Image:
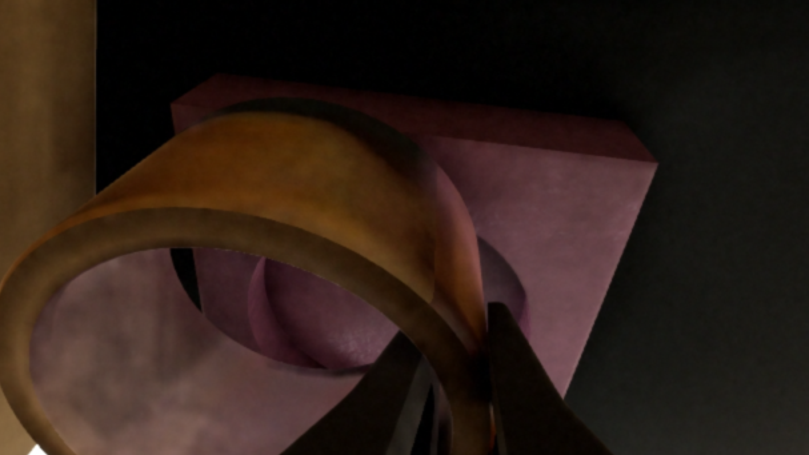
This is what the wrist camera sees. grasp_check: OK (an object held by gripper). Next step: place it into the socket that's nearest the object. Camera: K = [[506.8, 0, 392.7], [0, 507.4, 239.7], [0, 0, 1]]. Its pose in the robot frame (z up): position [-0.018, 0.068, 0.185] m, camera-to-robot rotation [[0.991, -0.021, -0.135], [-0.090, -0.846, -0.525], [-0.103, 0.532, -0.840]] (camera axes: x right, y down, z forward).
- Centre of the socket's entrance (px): (386, 329)
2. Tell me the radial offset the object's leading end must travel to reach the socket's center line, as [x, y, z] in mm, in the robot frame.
[14.7, -33.4, 0.0]
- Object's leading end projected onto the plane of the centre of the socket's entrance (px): (320, 236)
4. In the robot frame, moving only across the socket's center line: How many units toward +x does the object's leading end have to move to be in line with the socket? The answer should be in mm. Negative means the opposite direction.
14.7
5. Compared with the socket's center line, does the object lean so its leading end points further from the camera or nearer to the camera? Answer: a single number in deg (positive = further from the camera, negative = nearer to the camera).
1
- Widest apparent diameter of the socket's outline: 285 px
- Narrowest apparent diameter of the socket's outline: 215 px
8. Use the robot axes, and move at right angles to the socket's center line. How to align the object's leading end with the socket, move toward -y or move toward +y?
-y
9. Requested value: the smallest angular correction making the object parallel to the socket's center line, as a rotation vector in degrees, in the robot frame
[1, -1, 0]
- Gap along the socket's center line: 13.9 mm
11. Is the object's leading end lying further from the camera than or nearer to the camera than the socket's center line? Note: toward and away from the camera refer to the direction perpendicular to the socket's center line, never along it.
Nearer
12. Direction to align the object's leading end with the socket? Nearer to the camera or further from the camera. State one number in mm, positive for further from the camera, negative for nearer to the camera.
26.6
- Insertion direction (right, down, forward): [0.10, -0.53, 0.84]
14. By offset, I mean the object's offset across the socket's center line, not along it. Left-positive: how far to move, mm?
-25.0 mm
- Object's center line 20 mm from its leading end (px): (286, 318)
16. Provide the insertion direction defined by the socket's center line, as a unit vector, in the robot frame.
[0.00, 0.00, -1.00]
